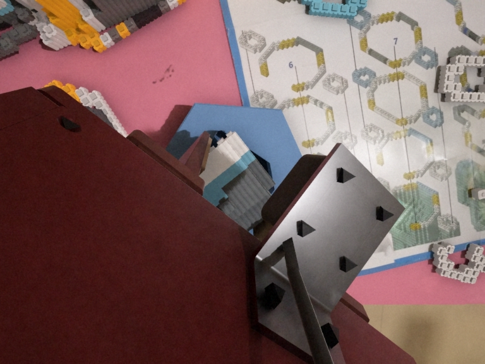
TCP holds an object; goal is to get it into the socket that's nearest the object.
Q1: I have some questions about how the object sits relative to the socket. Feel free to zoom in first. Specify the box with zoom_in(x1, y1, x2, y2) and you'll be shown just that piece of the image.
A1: zoom_in(150, 90, 340, 280)
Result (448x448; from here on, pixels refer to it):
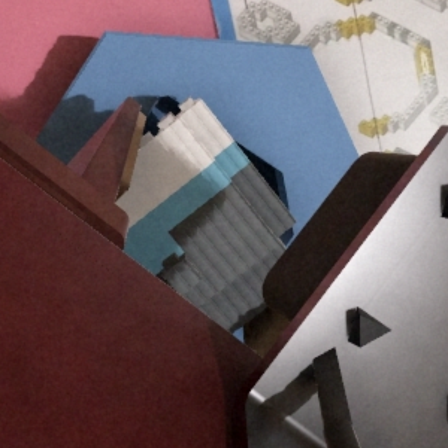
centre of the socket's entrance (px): (196, 213)
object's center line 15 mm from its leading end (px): (191, 233)
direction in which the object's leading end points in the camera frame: [-0.06, -0.19, 0.98]
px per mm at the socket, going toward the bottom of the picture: 3.9
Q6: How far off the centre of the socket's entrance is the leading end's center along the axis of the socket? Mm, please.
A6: Unclear when looking along the axis: probably 0 to 17 mm. A side view would help.
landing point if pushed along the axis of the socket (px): (189, 215)
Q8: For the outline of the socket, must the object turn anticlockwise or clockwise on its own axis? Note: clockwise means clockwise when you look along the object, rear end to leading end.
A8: anticlockwise
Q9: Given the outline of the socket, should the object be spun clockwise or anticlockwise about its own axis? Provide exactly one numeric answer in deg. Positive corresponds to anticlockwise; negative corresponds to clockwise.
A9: 17.9
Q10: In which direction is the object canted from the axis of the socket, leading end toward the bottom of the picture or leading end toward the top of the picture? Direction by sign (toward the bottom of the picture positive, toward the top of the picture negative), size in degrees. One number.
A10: -1.2
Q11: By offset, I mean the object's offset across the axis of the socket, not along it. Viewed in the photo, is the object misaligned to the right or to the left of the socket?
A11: Left
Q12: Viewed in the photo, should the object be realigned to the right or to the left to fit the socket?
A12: Right
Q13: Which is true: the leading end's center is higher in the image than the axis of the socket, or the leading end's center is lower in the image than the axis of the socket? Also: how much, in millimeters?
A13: 0.5 mm lower
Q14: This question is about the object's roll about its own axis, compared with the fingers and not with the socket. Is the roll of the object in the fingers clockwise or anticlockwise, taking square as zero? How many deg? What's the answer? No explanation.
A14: 10.6 degrees clockwise
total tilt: 1.4 degrees
